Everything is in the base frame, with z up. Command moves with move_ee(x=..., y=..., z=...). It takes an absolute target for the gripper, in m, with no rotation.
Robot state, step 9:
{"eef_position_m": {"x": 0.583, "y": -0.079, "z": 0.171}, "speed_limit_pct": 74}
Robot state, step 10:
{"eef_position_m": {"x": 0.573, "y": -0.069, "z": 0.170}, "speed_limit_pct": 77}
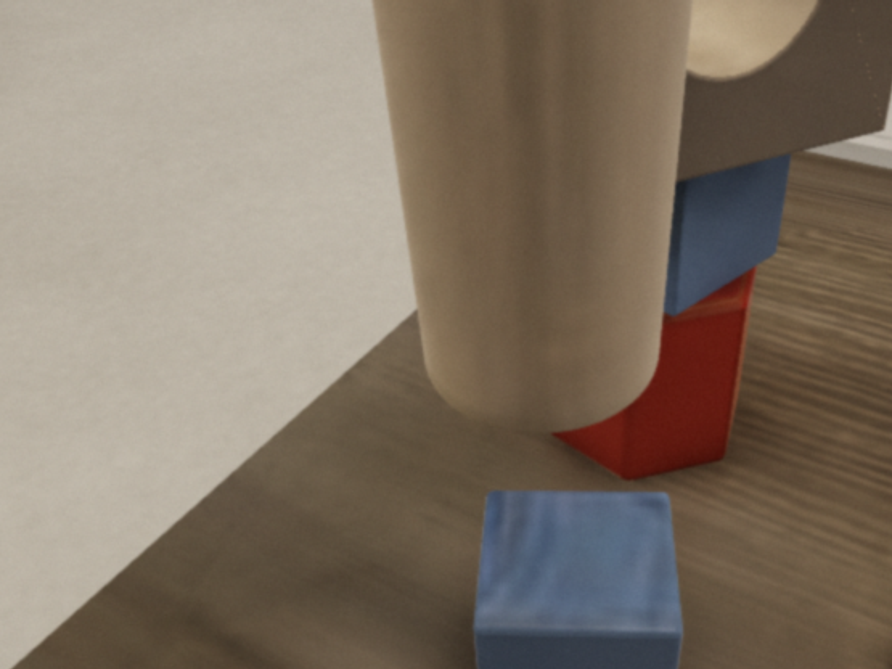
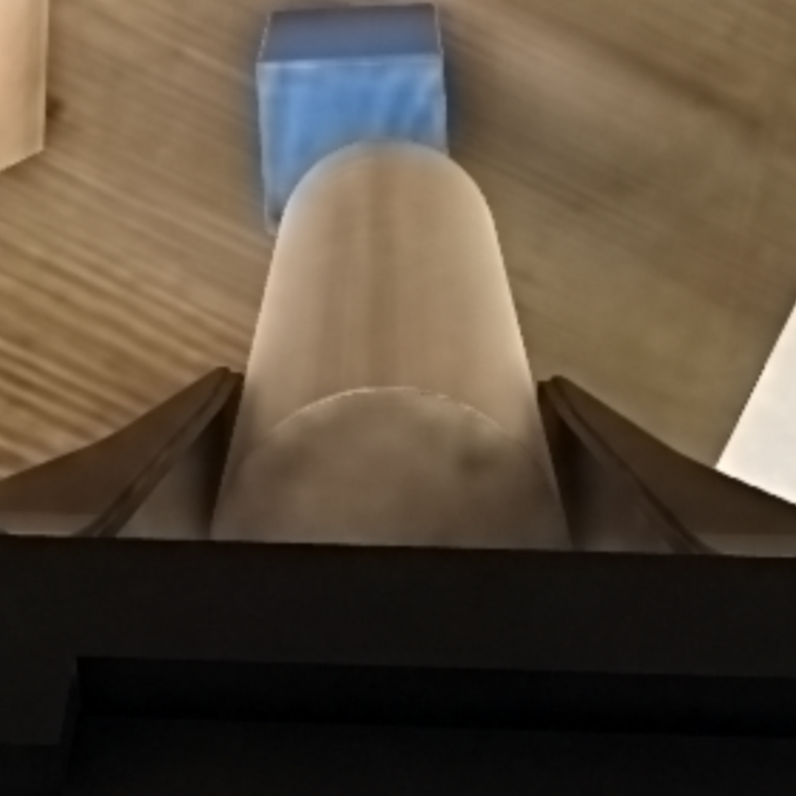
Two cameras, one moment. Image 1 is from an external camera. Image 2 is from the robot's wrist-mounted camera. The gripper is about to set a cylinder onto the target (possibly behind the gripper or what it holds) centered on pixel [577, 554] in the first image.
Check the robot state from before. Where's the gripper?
{"x": 0.573, "y": -0.069, "z": 0.170}
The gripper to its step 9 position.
move_ee(x=0.583, y=-0.079, z=0.171)
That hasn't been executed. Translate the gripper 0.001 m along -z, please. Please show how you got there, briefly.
Now at {"x": 0.573, "y": -0.069, "z": 0.170}
Move by {"x": 0.000, "y": 0.000, "z": -0.001}
x: 0.573 + 0.000 = 0.573
y: -0.069 + 0.000 = -0.069
z: 0.170 - 0.001 = 0.169
Final answer: move_ee(x=0.573, y=-0.069, z=0.169)
